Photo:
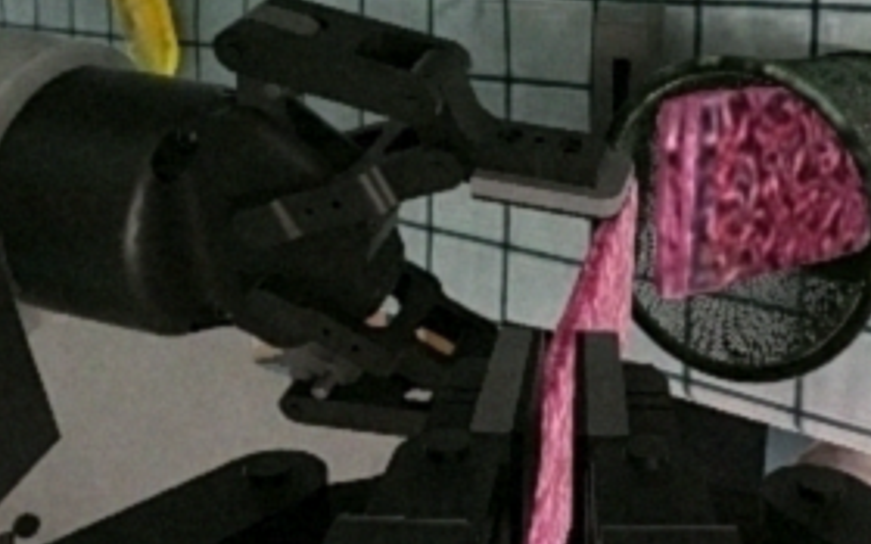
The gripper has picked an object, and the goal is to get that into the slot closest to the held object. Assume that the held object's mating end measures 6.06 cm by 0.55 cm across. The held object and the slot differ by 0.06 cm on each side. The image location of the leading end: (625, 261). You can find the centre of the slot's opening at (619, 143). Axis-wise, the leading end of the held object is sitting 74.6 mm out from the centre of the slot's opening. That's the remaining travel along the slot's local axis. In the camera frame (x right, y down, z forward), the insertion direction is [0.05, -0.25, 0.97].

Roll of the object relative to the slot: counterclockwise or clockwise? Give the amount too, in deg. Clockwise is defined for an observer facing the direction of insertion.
clockwise, 3 degrees
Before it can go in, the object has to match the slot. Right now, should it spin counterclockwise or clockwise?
counterclockwise
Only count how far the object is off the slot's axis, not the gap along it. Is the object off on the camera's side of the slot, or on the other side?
the other side
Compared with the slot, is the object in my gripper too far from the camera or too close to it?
It's too far from the camera.
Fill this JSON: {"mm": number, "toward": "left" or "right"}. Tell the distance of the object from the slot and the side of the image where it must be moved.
{"mm": 3, "toward": "left"}
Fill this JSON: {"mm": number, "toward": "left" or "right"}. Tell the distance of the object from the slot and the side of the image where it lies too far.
{"mm": 3, "toward": "right"}
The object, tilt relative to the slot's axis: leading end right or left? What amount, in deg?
right, 12 degrees
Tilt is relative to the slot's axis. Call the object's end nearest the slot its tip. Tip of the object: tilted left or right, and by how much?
Right by 12°
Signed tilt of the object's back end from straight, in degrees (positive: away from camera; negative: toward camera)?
+15°
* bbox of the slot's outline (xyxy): [607, 57, 631, 226]
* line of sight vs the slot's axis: 17 degrees
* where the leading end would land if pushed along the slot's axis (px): (626, 176)
